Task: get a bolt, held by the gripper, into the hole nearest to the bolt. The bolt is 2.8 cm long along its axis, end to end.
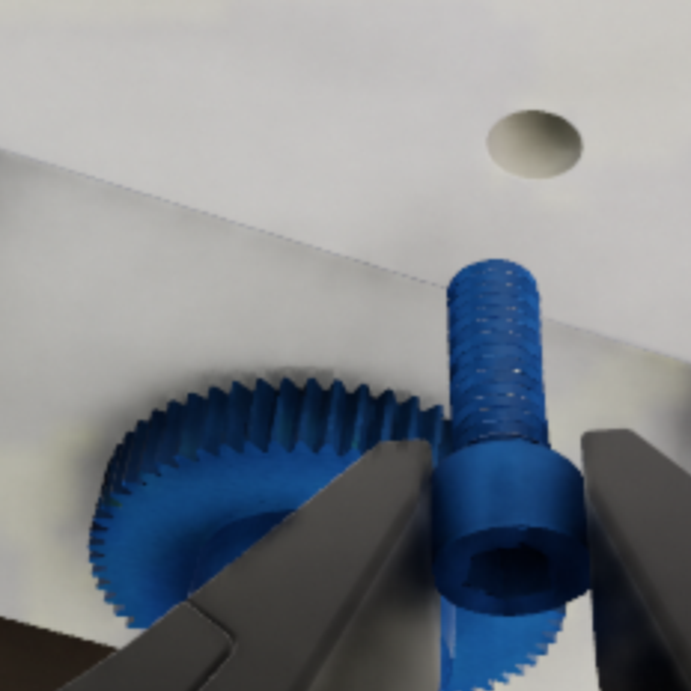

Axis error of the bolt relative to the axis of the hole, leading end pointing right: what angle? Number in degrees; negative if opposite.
-7

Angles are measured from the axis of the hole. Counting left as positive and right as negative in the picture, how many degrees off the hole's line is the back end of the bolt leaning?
-7°

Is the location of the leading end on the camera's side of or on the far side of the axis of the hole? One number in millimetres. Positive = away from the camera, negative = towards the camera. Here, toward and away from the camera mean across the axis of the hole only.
-3.7

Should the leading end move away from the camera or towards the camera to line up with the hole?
Away
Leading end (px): [493, 290]
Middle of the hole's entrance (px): [534, 146]
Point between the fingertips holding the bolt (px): [527, 471]
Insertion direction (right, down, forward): [0.10, -0.72, 0.69]
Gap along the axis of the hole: 21.6 mm
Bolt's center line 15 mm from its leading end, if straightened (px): [479, 432]
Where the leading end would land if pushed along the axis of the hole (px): [509, 115]
